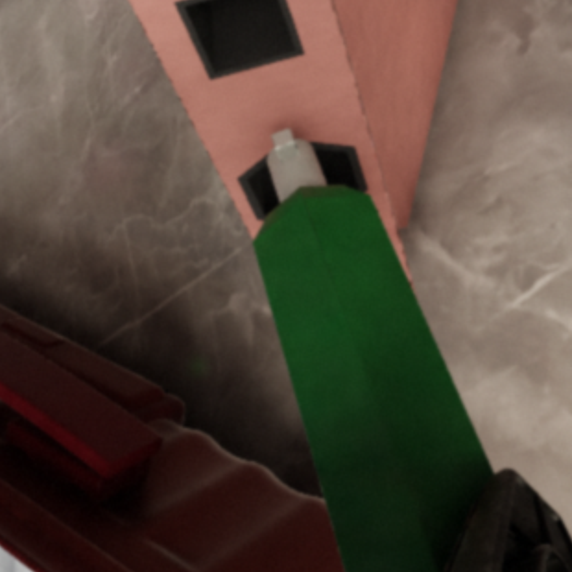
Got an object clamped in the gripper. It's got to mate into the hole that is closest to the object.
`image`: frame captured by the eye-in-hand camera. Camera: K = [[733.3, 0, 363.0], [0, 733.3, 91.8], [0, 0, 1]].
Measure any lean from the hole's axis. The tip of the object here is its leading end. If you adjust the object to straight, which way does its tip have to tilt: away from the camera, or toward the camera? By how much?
Away from the camera, 3 degrees
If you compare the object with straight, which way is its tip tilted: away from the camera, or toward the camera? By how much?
Toward the camera, 3 degrees
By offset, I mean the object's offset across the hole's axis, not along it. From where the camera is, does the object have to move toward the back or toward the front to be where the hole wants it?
back
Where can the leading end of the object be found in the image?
(289, 155)
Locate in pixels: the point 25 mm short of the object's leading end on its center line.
(318, 233)
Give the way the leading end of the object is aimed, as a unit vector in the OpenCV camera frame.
[-0.33, -0.66, 0.68]
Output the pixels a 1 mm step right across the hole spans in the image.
3.6
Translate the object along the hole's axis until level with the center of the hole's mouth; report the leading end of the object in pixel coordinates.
(287, 138)
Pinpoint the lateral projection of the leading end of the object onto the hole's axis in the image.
(307, 201)
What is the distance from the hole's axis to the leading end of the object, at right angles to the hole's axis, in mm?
18.8
